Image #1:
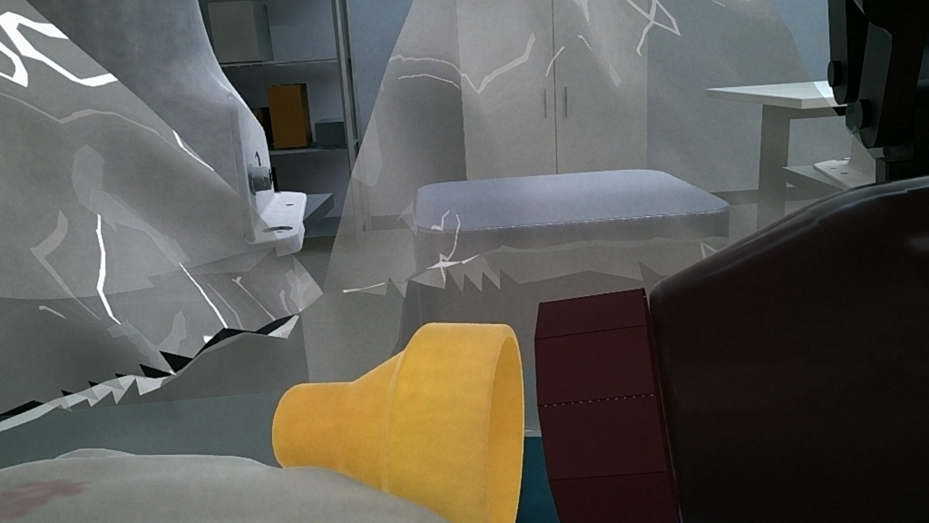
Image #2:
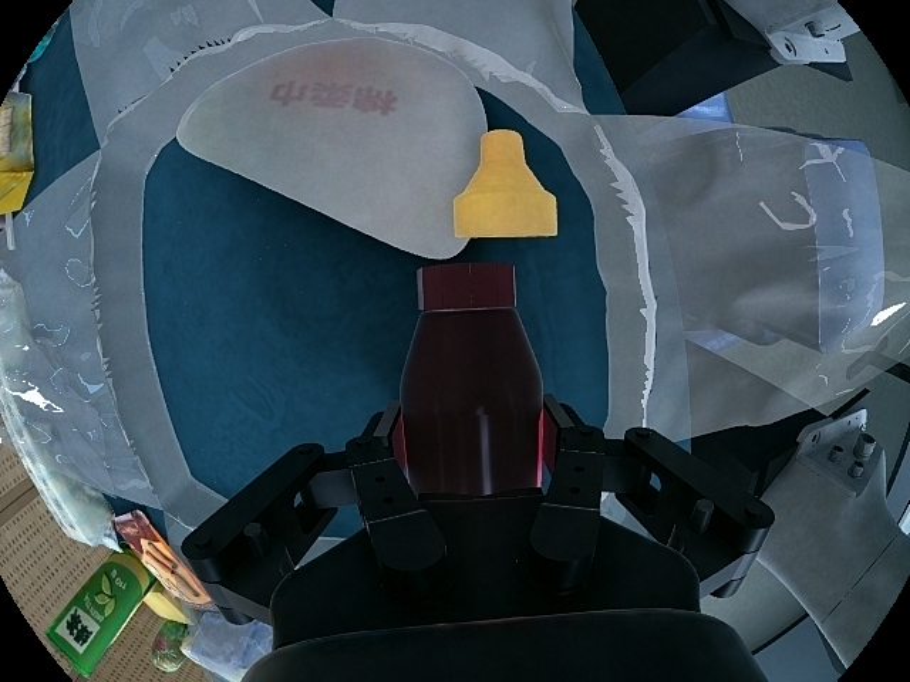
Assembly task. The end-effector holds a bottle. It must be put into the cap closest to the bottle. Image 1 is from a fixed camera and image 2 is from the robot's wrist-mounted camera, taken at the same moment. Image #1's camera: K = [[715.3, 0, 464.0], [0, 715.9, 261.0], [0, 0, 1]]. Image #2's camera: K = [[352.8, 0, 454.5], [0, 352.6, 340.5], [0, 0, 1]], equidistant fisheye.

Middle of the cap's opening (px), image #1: [507, 439]
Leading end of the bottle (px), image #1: [561, 417]
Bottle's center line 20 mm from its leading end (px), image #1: [695, 404]
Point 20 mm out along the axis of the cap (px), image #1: [616, 446]
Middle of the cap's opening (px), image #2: [506, 235]
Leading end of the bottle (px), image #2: [466, 267]
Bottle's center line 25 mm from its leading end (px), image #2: [469, 333]
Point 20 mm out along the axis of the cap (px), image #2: [507, 282]
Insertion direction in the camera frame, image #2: [-0.04, -0.96, -0.27]
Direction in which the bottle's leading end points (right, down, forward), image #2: [-0.05, -0.99, -0.11]
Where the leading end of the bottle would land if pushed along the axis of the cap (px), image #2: [464, 236]
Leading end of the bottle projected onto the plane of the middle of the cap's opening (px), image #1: [485, 413]

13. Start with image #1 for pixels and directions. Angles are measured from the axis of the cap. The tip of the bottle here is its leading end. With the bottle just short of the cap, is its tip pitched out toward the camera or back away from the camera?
Back away from the camera

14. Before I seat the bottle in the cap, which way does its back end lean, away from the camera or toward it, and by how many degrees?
Toward the camera, by 4.2 degrees.

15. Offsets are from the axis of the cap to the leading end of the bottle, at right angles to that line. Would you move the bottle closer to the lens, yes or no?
No

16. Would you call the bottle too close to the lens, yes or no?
Yes

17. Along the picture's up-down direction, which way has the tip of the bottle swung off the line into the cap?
Downward

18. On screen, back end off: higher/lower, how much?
Higher, 8.0°
